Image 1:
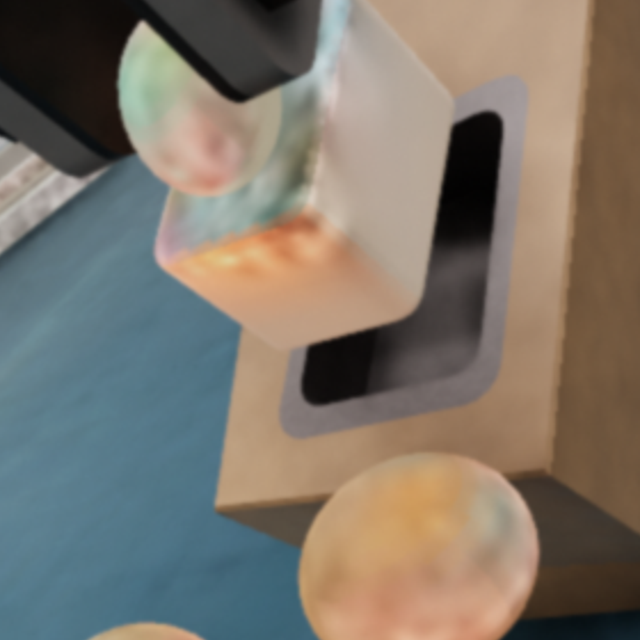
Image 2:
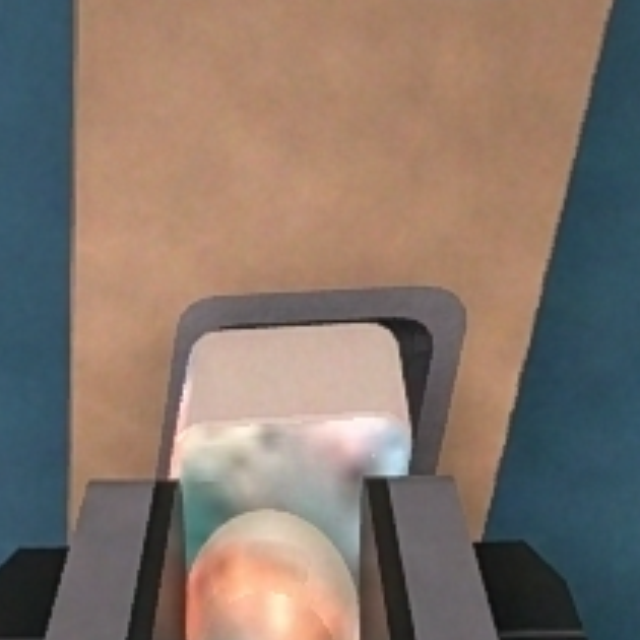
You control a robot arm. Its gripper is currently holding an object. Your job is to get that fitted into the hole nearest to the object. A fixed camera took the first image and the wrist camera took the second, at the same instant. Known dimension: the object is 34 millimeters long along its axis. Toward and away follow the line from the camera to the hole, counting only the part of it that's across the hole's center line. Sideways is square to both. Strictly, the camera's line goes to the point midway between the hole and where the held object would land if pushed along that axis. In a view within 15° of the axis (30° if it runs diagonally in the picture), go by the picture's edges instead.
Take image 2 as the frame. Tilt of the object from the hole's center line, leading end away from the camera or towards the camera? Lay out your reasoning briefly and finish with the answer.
Leading end at [276, 440]
20 mm back along its center line: [272, 558]
If it were straight, that would be at [273, 572]
The difference has a component of 13.4 px towards the camera
At about 8.82 px/mm, that's 13.4 / 8.82 = 1.5 mm
Its rear end leans asin(1.5 / 20) = 4° that way, so its leading end points away from the camera
=> Away

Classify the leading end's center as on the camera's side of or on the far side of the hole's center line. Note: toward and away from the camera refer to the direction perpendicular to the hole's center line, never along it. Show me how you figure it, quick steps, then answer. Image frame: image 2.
Image 2: leading end at [276, 440], hole at [296, 443]
Image 1: leading end at [365, 229], hole at [398, 261]
Let g be the gap along the axis, d the offset away from image 2's camera, and s the offset to the right in image 2
s ≈ -2.1 mm
In image 2 it looks -0.3 mm out along the axis: 0.58 g + 0.82 d + 0.01 s = -0.3
In image 1 it looks 5.0 mm out along the axis: 0.73 g - 0.49 d - 0.49 s = 5.0
Solving: g = 3.5 mm, d = -2.8 mm
=> Camera's side

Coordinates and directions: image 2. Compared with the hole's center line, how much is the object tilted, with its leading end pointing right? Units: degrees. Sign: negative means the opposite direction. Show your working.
Leading end at [276, 440]
20 mm back along its center line: [272, 558]
If it were straight, that would be at [273, 572]
The difference has a component of 1.0 px left
At about 11.54 px/mm, that's 1.0 / 11.54 = 0.1 mm
Its rear end leans asin(0.1 / 20) = 0° that way
=> 0

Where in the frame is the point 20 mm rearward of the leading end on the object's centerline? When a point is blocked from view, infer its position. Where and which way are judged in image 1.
[244, 120]

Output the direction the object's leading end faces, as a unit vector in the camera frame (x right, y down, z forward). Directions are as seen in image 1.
[0.58, 0.31, 0.75]

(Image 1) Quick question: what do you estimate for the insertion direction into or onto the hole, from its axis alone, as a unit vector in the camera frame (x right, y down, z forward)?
[0.58, 0.23, 0.78]

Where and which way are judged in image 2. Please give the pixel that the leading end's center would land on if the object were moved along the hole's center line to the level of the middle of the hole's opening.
[276, 420]

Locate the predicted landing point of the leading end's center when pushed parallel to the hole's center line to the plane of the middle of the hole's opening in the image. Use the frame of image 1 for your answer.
[384, 244]
